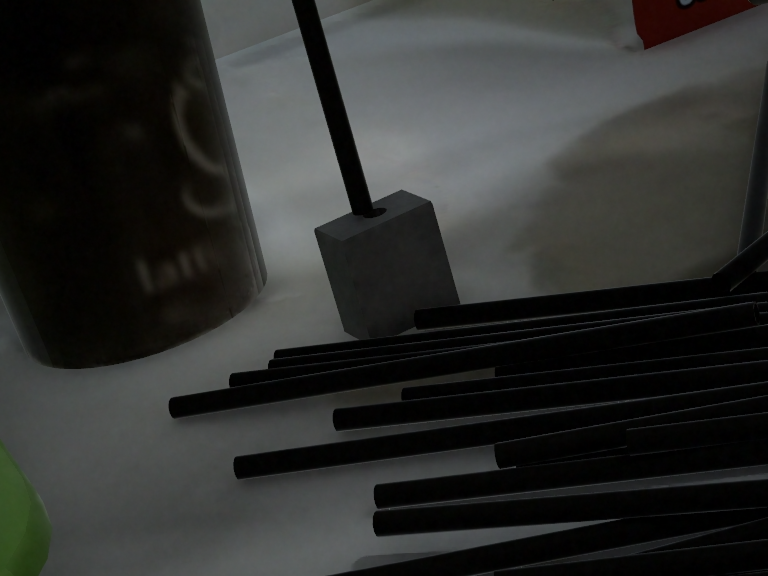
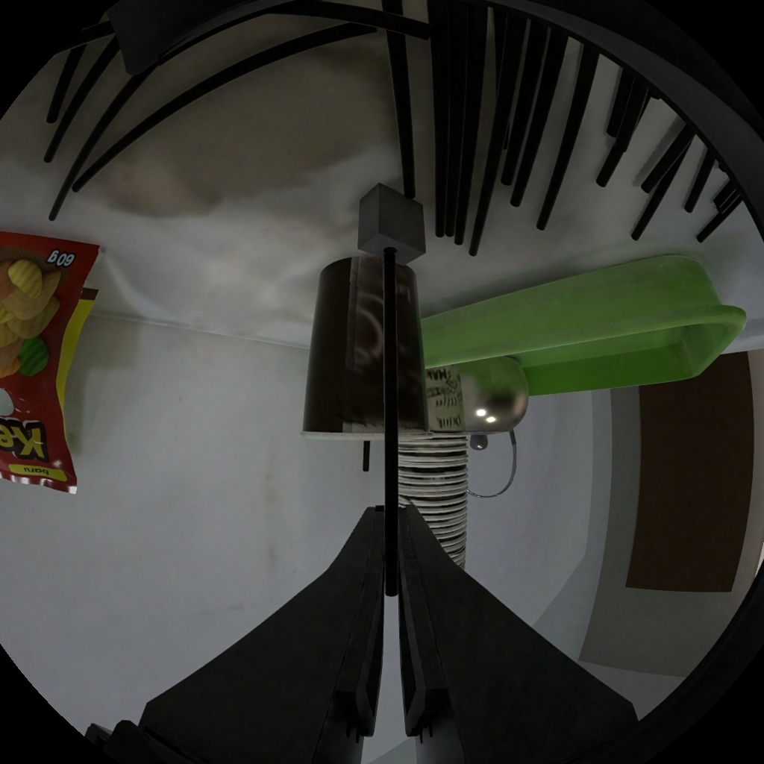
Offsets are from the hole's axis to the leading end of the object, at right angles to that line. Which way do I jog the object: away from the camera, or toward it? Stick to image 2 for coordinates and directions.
toward
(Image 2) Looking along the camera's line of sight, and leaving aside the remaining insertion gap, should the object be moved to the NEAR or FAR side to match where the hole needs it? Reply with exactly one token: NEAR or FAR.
NEAR
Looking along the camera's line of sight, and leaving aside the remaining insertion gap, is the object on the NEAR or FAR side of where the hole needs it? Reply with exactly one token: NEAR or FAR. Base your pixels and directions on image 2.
FAR
